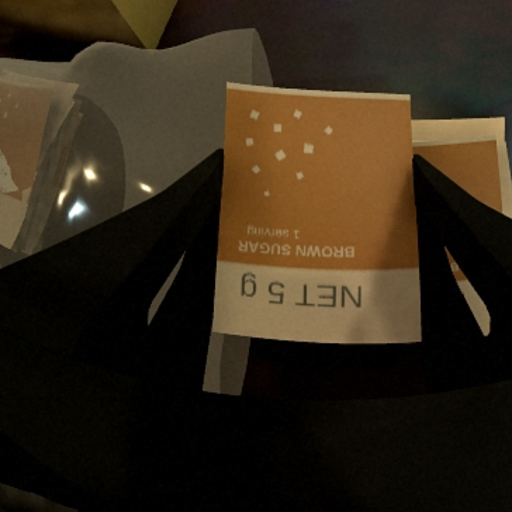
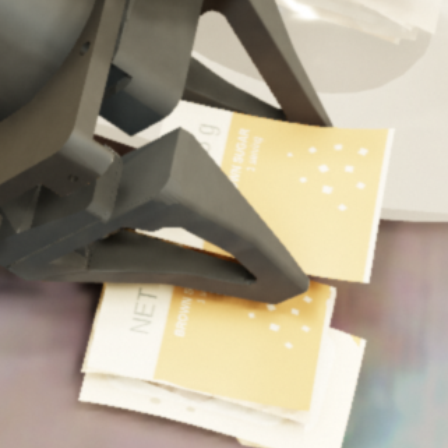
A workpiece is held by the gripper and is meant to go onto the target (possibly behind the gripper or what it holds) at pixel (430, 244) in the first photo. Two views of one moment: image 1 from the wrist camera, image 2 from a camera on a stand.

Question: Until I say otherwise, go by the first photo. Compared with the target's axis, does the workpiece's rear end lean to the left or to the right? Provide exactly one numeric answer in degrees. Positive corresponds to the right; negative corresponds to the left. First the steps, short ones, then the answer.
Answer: Leading end at (330, 215)
10 mm back along its center line: (331, 211)
If it were straight, that would be at (327, 209)
The difference has a component of 3.6 px to the right
At about 4.4 px/mm, that's 3.6 / 4.4 = 0.8 mm
Its rear end leans asin(0.8 / 10) = 5° that way, so its leading end points to the left
Answer: 5
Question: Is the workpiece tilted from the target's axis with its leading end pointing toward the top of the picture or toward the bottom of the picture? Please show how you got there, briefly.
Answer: Leading end at (330, 215)
10 mm back along its center line: (331, 211)
If it were straight, that would be at (327, 209)
The difference has a component of 2.7 px toward the bottom of the picture
At about 4.18 px/mm, that's 2.7 / 4.18 = 0.6 mm
Its rear end leans asin(0.6 / 10) = 3° that way, so its leading end points toward the top of the picture
Answer: Up
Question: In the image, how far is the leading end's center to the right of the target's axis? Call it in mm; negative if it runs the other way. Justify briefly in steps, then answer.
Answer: Leading end at (330, 215), target at (430, 244)
Gap along the axis ≈ 21.9 mm
Pushed straight on, it lands at (335, 226)
Its miss has a component of 94.4 px to the left
Scale that way ≈ 3.4 px/mm
Offset = 94.4 / 3.4 = 27.8 mm
Answer: -27.8
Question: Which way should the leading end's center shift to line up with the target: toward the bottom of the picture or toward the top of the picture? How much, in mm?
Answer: 7.3 mm down
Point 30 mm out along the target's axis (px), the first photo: (450, 233)
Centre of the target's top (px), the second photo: (209, 318)
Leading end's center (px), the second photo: (263, 201)
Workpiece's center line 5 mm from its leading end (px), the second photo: (265, 191)
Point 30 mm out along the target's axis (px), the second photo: (230, 254)
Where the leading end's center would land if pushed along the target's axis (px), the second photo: (247, 248)
